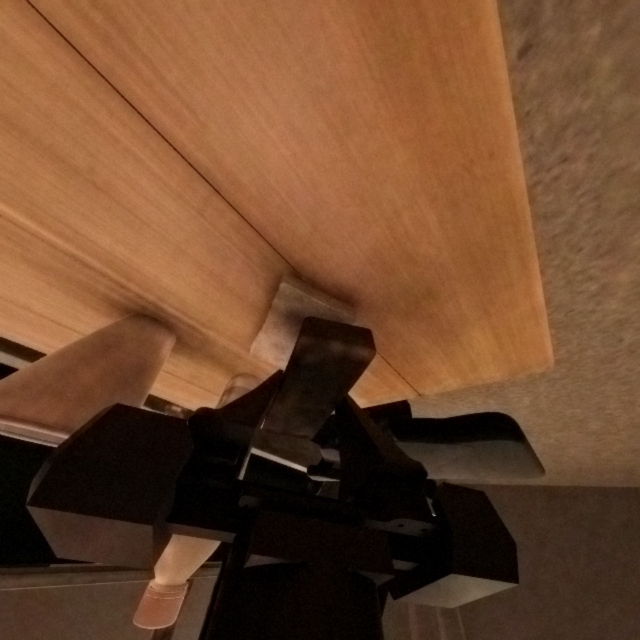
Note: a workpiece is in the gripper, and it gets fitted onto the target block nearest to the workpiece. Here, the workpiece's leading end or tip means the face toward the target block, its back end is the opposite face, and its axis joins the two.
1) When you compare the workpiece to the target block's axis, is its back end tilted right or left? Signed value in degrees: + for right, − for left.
+1

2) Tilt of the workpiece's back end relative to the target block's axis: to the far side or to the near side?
Near side

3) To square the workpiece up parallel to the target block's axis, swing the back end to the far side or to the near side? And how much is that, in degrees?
Far side, 11°

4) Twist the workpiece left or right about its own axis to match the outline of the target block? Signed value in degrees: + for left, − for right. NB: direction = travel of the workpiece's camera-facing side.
-8

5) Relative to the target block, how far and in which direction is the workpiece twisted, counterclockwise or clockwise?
It's twisted 8° counterclockwise.
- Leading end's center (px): (311, 375)
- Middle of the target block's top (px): (294, 340)
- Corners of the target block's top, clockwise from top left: (280, 282), (357, 321), (302, 376), (246, 355)
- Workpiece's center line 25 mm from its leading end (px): (308, 400)
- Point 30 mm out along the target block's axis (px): (286, 366)
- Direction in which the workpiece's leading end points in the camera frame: [0.06, -0.54, 0.84]
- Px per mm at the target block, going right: 1.0
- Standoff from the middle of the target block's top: 31.7 mm
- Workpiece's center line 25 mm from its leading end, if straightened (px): (307, 403)
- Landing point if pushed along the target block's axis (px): (316, 347)
